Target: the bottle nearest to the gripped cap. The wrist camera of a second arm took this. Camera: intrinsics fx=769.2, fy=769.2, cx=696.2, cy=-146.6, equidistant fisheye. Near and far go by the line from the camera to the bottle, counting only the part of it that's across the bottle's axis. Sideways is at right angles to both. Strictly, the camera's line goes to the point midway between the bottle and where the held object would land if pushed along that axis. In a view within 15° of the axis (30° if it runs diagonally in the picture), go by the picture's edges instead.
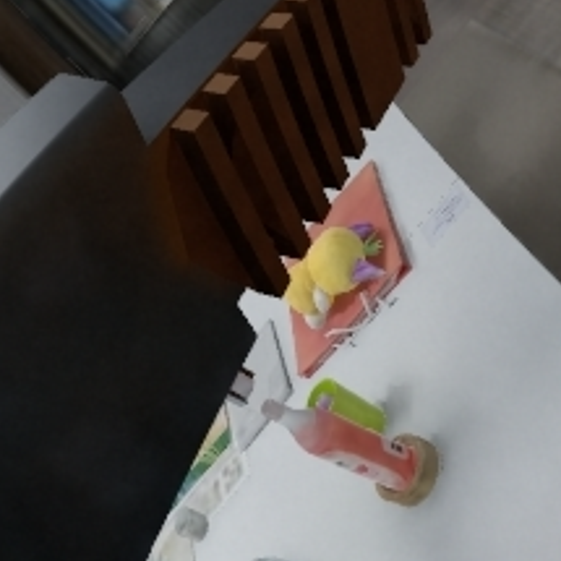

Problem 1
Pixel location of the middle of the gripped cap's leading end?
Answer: (246, 389)
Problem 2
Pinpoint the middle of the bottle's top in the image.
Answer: (266, 406)
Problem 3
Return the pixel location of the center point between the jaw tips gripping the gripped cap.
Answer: (247, 389)
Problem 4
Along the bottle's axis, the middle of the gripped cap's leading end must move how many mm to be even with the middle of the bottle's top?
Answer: Unclear from this far: roughly 0 to 70 mm. A closer look would help.
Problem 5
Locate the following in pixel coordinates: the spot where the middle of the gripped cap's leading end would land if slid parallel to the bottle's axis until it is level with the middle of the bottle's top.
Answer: (268, 401)
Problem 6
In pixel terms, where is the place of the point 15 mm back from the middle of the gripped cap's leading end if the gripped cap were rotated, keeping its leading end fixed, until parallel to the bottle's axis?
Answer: (235, 383)
